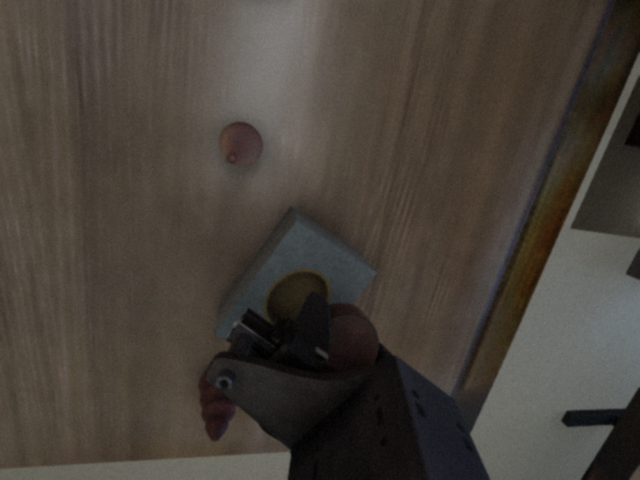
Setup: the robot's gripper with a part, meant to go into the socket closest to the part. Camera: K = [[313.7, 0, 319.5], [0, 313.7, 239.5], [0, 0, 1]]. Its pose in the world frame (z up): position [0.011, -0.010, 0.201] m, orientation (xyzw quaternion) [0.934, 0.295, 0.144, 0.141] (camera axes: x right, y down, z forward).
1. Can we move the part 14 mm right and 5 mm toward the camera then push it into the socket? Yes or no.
No. That move goes the wrong way. Tilt the part's rear end 14 deg away from the camera, pivoting on its leading end. Move the part 14 mm left and 5 mm toward the camera. Then slide it straight in.
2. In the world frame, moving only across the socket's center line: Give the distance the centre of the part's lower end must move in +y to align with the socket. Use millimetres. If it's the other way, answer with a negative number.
-8
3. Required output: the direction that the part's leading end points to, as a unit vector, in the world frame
[0.20, -0.15, -0.97]
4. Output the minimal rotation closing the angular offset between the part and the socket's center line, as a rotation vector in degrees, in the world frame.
[9, 11, 0]
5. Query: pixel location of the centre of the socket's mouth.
(297, 301)
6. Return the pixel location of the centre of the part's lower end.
(334, 338)
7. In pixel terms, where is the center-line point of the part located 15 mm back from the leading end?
(339, 351)
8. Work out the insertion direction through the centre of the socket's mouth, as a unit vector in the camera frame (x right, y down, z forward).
[-0.19, -0.35, 0.92]
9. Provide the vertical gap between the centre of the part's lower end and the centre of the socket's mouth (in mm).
38 mm
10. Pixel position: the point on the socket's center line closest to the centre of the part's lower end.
(306, 339)
